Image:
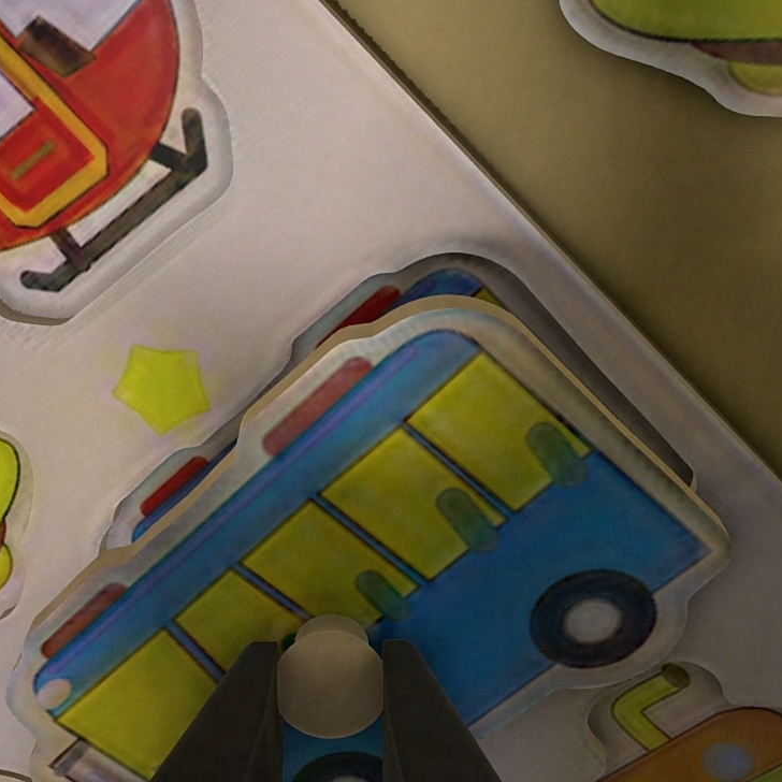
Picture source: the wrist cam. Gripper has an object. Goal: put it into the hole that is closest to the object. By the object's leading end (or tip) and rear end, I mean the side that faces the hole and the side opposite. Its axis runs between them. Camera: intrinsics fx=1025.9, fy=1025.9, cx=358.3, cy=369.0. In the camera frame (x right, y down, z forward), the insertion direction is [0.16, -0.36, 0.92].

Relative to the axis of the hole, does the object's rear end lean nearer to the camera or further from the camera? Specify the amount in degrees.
further, 2°

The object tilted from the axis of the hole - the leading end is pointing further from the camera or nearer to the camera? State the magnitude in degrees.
nearer, 2°

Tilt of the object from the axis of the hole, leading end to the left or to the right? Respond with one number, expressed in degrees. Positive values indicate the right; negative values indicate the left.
-11

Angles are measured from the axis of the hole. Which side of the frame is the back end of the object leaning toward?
Right

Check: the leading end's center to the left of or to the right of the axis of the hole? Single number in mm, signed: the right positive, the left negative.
+0.5

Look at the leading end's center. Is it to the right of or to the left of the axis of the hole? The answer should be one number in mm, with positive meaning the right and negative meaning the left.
+0.5

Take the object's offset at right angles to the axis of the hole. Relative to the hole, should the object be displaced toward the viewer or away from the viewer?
Away from the viewer

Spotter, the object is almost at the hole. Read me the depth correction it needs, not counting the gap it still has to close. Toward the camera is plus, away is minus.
-3.2 mm

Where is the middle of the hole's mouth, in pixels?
(359, 545)

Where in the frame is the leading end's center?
(336, 631)

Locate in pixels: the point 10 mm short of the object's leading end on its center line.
(335, 696)

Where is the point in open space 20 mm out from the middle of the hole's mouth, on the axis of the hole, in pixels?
(331, 633)

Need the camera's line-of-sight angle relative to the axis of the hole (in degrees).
32°

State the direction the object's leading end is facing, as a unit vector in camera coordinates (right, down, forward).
[0.00, -0.44, 0.90]

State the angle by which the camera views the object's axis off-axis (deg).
40°

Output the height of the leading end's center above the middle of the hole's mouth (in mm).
23.5 mm

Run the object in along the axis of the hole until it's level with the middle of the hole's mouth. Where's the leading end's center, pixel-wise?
(369, 526)

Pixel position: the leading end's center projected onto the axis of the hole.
(325, 652)

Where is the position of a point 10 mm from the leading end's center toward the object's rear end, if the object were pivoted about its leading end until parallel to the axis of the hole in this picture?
(318, 689)
